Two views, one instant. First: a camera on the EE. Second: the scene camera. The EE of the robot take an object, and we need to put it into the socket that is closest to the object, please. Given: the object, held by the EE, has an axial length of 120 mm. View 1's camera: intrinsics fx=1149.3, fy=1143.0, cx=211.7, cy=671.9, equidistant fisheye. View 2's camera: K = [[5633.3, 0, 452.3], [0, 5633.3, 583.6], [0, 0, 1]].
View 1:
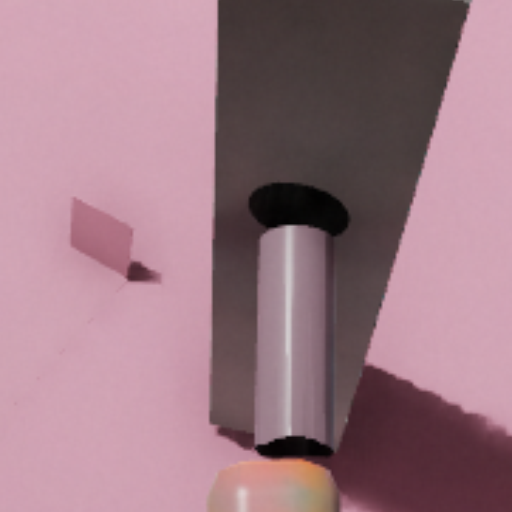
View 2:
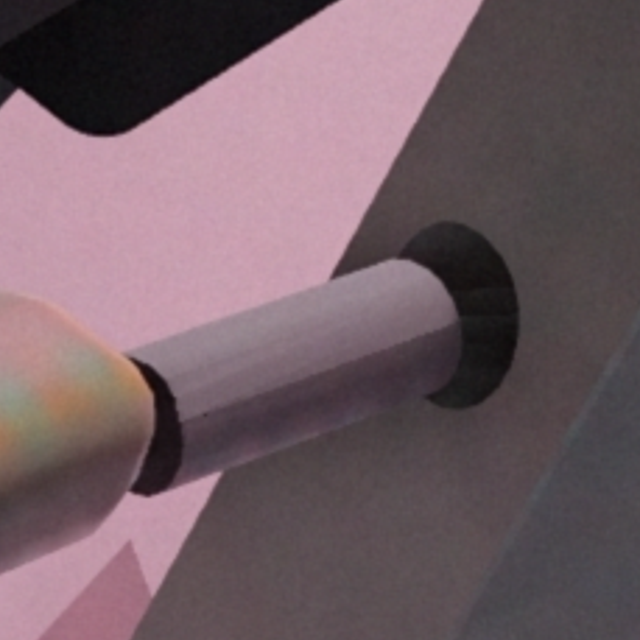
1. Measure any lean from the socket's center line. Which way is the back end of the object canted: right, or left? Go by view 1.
It's canted right.
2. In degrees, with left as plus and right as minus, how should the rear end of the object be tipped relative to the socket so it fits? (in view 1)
+13°
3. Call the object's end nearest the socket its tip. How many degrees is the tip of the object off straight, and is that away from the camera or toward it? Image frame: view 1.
5°, toward the camera
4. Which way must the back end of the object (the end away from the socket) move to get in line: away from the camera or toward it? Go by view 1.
Toward it
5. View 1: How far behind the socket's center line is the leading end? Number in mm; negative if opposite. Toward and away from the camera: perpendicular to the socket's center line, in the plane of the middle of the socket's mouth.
0.2
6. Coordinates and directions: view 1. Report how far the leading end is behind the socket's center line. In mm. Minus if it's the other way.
0.2
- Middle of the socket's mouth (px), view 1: [298, 212]
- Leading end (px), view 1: [296, 241]
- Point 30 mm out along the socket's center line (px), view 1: [244, 434]
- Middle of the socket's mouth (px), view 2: [451, 315]
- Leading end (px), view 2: [409, 326]
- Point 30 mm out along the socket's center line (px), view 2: [92, 331]
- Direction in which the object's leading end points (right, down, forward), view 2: [0.61, -0.28, 0.74]
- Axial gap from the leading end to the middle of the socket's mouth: 4.0 mm
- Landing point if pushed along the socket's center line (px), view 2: [455, 324]
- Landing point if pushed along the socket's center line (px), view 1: [303, 214]
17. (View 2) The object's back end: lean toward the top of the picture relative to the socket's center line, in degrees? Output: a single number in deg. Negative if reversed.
-13
